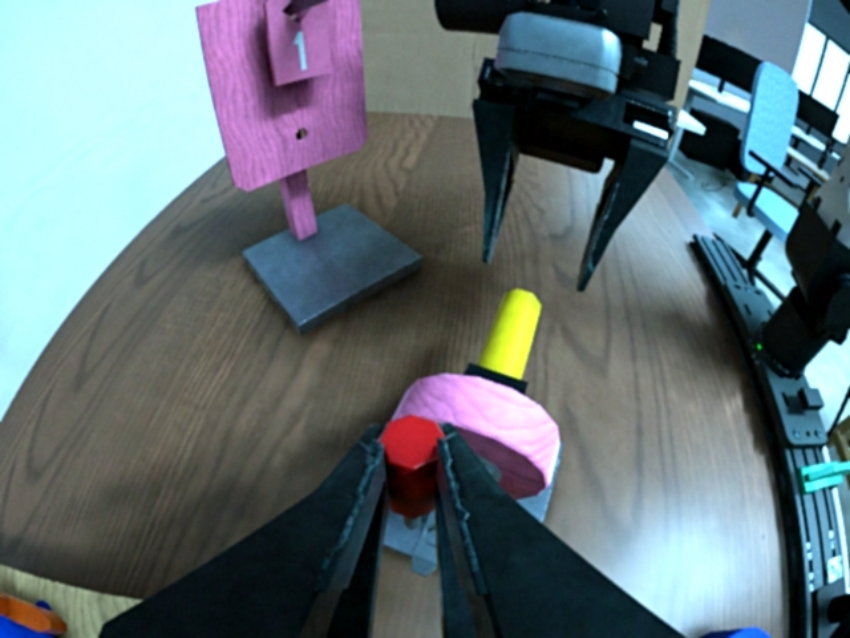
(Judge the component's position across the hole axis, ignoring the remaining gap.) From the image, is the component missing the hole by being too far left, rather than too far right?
Yes
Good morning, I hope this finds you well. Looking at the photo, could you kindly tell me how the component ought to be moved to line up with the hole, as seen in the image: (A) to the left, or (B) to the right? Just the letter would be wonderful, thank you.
B
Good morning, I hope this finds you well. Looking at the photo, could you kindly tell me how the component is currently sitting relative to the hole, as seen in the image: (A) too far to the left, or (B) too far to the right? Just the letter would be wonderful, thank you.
A
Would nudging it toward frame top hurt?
Yes
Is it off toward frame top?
Yes
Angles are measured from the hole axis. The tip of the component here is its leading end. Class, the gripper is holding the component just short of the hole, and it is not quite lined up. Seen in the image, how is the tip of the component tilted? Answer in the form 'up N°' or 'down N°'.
down 10.8°
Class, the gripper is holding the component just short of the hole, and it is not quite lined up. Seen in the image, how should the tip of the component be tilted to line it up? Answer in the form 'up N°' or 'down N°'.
up 10.8°
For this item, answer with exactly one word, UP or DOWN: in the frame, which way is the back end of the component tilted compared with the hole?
UP
